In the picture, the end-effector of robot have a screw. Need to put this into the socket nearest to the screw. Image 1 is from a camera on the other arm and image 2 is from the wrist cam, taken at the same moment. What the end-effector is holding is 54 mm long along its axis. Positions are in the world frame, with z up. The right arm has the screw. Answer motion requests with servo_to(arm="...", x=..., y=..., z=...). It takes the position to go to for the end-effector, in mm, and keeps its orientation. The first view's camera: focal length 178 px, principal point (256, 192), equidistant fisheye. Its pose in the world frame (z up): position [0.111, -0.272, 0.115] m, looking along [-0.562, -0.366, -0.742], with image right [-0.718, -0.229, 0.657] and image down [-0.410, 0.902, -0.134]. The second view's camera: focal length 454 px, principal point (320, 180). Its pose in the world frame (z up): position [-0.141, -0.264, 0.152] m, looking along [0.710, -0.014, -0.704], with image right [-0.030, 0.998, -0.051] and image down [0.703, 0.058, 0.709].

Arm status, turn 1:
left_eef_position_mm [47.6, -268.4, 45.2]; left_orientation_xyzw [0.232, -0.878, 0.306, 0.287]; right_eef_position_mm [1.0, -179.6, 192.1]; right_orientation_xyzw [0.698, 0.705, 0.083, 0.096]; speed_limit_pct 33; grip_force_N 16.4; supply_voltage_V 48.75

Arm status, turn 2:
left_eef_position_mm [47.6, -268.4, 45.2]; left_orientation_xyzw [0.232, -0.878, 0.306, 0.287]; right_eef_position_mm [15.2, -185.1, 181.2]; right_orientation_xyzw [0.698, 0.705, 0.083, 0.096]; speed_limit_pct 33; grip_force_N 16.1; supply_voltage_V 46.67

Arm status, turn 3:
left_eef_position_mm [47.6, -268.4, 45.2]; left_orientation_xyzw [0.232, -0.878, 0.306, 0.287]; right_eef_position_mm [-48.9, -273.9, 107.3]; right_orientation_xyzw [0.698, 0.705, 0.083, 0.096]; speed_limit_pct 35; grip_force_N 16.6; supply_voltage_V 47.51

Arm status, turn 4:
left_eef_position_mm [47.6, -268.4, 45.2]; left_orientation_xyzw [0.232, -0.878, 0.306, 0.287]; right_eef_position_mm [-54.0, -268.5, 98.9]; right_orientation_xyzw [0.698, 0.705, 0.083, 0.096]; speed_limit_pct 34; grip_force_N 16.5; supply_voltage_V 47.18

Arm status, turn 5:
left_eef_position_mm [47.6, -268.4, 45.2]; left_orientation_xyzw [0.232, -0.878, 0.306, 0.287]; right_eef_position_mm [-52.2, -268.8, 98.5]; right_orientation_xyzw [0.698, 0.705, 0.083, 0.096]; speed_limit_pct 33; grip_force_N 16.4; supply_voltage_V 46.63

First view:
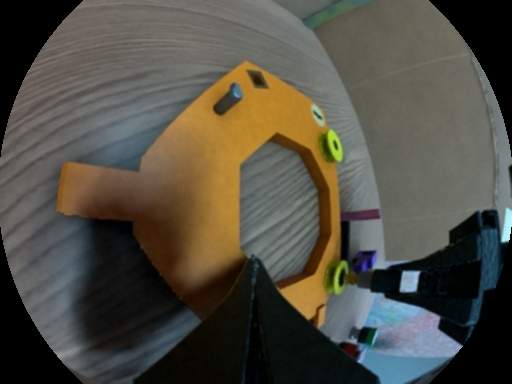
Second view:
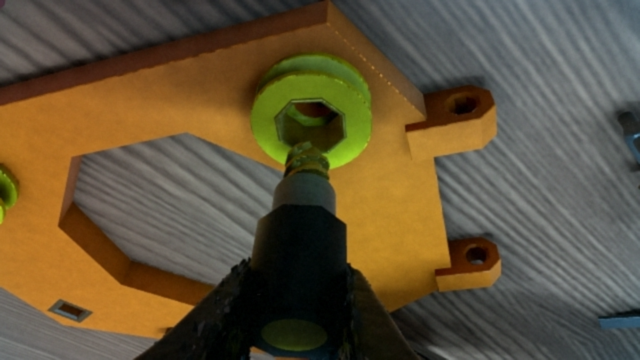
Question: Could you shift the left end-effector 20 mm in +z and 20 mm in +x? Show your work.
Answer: Now at [47.6, -268.4, 45.2]
Move by [20.0, 0.0, 20.0]
x: 47.6 + 20.0 = 67.6
y: -268.4 + 0.0 = -268.4
z: 45.2 + 20.0 = 65.2
Answer: servo_to(arm="left", x=67.6, y=-268.4, z=65.2)
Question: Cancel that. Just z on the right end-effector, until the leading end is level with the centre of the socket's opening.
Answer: servo_to(arm="right", x=-52.2, y=-268.8, z=93.9)
